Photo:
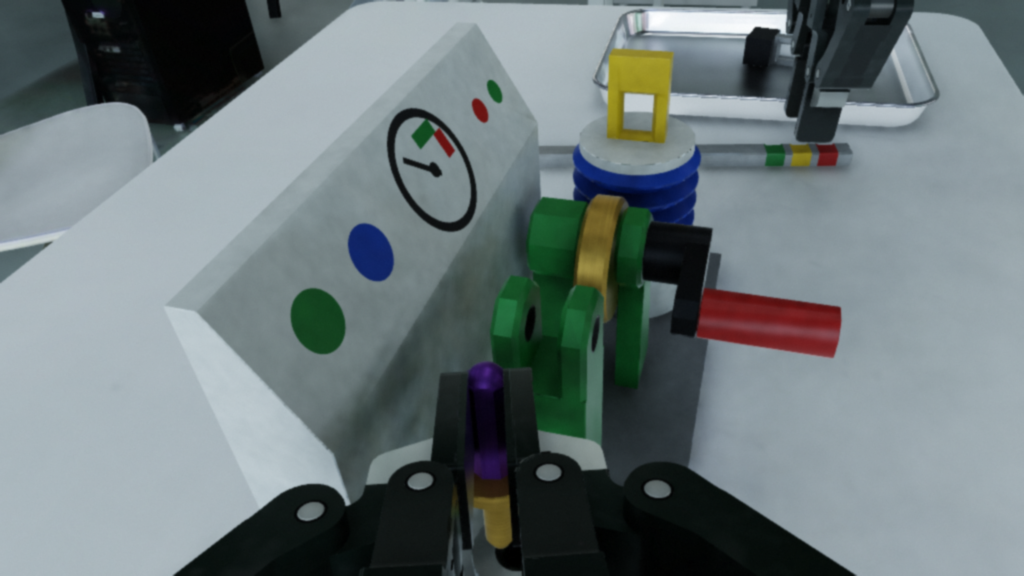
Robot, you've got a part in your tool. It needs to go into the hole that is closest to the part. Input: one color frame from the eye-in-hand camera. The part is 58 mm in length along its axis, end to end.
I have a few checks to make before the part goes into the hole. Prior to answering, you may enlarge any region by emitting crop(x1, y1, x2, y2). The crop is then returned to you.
crop(400, 416, 560, 576)
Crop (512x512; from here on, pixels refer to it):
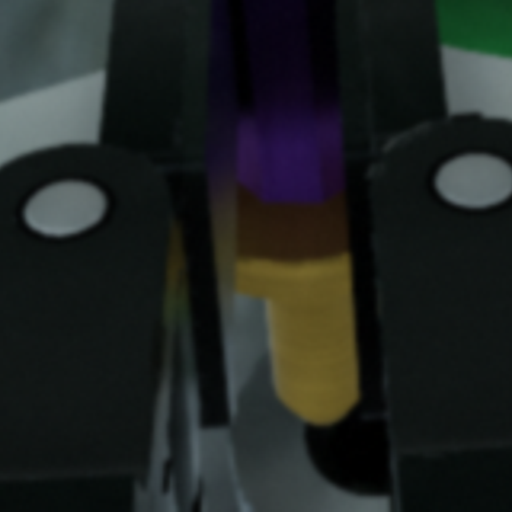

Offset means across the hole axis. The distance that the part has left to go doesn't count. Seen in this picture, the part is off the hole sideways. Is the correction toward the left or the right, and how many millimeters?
Toward the right, 4.2 mm

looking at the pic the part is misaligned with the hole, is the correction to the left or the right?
to the right

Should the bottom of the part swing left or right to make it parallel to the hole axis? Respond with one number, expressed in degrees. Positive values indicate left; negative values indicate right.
-1.2

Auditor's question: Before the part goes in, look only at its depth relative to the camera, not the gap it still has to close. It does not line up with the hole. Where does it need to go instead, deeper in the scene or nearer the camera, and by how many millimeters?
Deeper in the scene, 1.6 mm

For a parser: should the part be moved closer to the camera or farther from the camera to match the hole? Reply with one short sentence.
It should be moved farther from the camera.

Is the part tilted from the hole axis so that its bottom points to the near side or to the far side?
Near side

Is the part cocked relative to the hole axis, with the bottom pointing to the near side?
Yes

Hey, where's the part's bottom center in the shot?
(323, 403)

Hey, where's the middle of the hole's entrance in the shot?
(375, 430)

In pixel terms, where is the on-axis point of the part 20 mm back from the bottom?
(307, 228)

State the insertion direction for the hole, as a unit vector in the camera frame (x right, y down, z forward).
[0.06, 0.78, 0.63]

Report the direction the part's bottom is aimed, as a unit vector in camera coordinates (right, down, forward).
[0.06, 0.88, 0.48]

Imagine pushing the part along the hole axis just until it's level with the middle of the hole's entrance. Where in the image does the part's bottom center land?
(329, 452)
